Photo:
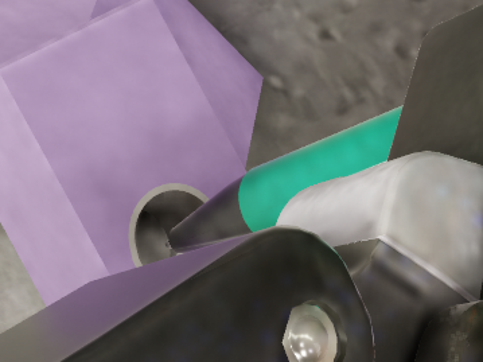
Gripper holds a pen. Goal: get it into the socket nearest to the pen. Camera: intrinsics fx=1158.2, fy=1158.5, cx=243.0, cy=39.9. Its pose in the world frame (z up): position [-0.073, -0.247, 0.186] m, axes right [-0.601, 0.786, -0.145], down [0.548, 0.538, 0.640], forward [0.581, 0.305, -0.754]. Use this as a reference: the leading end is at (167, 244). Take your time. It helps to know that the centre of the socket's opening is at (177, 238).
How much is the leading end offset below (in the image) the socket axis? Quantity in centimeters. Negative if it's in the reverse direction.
0.05

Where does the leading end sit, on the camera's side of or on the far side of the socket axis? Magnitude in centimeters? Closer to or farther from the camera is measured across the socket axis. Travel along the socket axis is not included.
Camera's side, 0.27 cm

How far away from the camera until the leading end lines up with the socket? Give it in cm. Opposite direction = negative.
0.27

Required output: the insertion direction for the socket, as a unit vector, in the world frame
[0.93, 0.00, -0.37]

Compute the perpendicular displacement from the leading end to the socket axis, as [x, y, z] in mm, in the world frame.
[-0.8, 1.7, -2.1]

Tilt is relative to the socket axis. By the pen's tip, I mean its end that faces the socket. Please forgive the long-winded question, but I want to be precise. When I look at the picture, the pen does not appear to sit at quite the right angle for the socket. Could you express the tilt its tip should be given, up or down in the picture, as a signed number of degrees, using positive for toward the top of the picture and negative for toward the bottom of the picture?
+3.8°

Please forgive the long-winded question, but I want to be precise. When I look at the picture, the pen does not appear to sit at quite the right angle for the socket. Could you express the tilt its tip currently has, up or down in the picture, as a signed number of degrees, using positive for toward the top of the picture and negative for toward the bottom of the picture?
-3.8°

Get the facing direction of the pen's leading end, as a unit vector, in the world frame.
[0.97, -0.08, -0.21]

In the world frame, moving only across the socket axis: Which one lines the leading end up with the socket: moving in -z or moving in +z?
-z

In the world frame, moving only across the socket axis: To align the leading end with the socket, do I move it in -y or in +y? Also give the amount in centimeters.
+y, 0.17 cm

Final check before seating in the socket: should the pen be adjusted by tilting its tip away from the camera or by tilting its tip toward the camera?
It should be adjusted by tilting its tip 10.0° away from the camera.
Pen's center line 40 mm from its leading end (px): (348, 173)
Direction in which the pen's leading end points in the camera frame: [-0.62, 0.35, 0.70]
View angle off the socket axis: 28.2 degrees
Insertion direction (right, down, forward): [-0.50, 0.27, 0.82]
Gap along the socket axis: 0.17 cm
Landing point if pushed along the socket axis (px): (162, 246)
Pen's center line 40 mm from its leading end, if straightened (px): (314, 204)
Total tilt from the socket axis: 10.7 degrees
